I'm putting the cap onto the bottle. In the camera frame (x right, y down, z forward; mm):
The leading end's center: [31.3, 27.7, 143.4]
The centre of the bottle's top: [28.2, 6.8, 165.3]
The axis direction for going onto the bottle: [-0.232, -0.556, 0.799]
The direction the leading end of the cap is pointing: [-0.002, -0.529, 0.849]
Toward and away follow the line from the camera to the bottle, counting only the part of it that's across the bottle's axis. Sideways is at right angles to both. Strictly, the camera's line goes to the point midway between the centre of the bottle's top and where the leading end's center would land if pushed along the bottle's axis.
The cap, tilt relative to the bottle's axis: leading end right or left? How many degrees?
Right, 10°
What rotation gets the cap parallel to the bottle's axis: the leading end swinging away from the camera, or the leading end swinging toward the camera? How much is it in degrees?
Toward, 9°
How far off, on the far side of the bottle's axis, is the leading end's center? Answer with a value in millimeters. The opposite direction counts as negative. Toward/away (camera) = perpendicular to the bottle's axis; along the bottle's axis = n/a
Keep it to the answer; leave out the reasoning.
2.3
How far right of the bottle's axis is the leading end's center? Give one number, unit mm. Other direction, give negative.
-5.7
